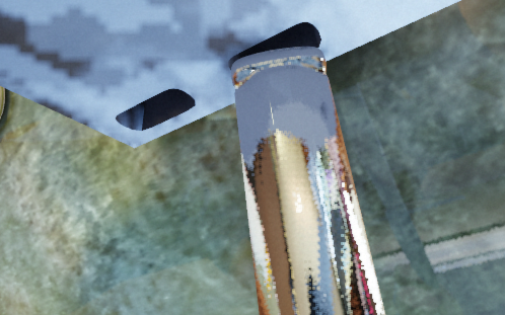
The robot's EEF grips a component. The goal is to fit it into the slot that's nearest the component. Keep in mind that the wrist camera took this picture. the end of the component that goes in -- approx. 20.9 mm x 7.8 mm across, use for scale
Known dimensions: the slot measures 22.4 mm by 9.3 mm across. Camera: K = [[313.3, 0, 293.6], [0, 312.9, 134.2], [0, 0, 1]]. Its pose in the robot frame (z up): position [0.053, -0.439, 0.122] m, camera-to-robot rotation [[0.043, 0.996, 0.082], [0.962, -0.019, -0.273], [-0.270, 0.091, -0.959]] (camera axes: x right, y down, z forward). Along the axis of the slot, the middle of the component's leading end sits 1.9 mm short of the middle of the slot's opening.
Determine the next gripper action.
Twist the component 21° anticlockwise, as seen from its tail end. Then slide it straight in.
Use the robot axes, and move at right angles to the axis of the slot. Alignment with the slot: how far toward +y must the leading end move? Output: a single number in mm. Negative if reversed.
0
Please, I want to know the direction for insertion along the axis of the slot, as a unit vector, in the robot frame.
[-0.80, -0.28, -0.54]
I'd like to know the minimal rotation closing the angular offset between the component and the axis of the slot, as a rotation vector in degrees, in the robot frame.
[0, 1, 0]
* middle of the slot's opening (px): (274, 53)
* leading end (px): (276, 58)
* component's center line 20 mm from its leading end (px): (289, 132)
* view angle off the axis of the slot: 44°
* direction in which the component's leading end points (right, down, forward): [-0.15, -0.83, 0.54]
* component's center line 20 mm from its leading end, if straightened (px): (289, 132)
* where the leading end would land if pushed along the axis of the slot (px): (275, 53)
